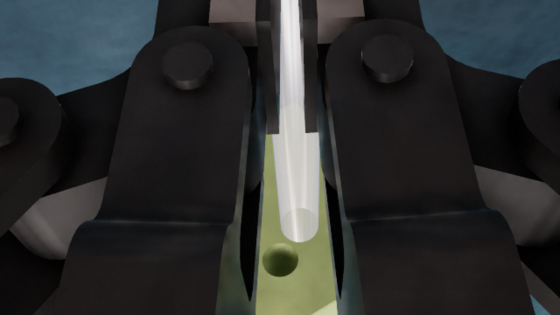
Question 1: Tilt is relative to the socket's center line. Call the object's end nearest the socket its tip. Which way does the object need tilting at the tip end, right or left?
Right
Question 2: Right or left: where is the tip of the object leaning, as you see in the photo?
left
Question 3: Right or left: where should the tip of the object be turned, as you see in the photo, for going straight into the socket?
right
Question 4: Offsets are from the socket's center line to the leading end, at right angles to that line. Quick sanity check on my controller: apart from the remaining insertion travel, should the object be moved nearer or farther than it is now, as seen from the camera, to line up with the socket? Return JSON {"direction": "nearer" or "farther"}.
{"direction": "farther"}
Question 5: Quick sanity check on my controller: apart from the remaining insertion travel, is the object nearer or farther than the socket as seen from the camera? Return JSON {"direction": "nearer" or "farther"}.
{"direction": "nearer"}
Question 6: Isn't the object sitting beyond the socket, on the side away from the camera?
No
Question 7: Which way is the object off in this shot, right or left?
It's off to the right.
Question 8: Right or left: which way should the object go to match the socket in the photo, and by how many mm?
Left, 8.1 mm
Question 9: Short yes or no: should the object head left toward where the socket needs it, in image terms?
Yes
